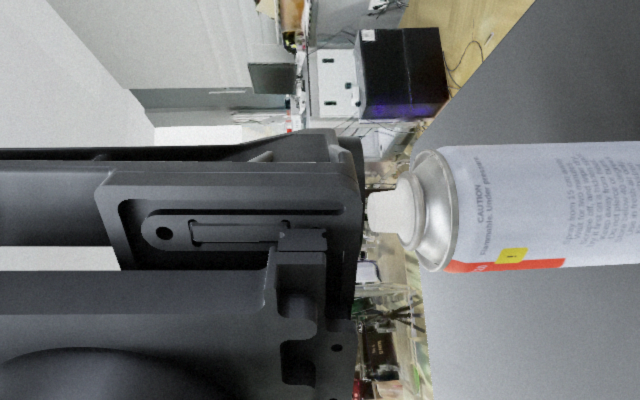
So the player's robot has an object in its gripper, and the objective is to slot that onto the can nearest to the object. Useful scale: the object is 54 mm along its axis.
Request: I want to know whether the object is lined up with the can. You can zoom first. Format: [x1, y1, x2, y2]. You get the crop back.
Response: [260, 110, 460, 310]
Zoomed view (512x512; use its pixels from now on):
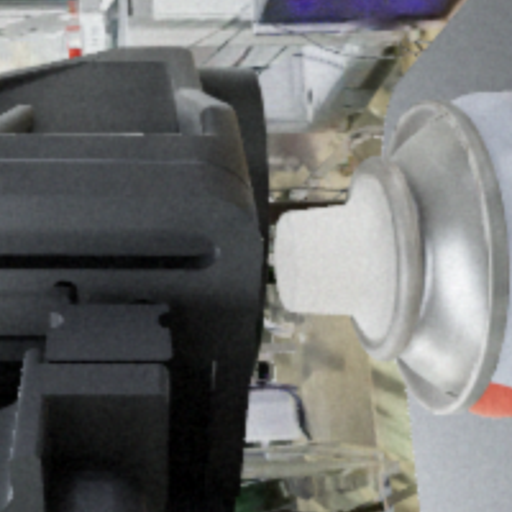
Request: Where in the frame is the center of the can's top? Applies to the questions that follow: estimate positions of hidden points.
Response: (283, 262)
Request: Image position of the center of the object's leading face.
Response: (247, 225)
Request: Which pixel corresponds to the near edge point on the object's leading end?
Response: (269, 220)
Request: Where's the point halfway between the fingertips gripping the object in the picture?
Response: (148, 201)
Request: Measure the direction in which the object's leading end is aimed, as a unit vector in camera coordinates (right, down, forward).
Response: [1.00, 0.01, 0.02]
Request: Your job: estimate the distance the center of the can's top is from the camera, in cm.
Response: 15.4 cm
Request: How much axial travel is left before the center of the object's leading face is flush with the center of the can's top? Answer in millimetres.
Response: 4.3 mm
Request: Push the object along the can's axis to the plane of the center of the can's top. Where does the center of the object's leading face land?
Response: (272, 224)
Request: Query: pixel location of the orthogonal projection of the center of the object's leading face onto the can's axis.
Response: (256, 263)
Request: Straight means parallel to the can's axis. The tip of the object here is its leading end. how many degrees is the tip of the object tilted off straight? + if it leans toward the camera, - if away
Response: +3°
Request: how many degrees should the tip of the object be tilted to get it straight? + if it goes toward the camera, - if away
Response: -3°
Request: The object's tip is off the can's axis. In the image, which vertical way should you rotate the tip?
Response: Up
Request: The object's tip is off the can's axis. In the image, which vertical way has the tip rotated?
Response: Down
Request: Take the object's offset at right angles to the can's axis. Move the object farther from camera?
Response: No
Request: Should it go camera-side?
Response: Yes.
